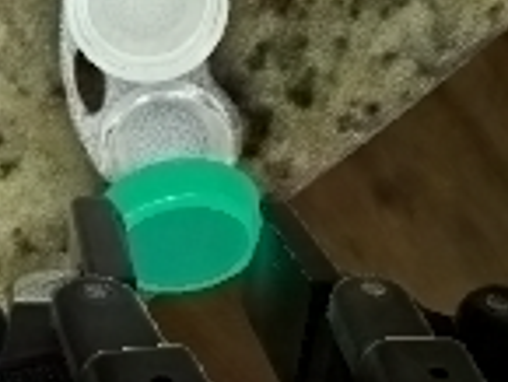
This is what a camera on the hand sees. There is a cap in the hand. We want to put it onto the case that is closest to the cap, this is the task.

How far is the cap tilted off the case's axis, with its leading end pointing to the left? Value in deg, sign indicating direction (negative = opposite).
0

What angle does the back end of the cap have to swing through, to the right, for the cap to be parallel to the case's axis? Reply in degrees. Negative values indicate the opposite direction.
0

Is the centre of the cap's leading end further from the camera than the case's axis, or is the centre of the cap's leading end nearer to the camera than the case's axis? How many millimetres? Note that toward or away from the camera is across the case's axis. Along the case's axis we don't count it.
4 mm further

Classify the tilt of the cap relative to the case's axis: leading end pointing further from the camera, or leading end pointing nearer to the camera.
nearer

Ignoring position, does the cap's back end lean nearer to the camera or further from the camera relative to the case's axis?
further
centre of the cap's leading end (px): [177, 212]
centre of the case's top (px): [168, 153]
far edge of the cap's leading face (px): [184, 259]
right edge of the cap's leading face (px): [258, 199]
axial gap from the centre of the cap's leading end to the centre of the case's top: 17 mm
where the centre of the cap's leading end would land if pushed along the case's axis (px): [171, 170]
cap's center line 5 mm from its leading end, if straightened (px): [179, 226]
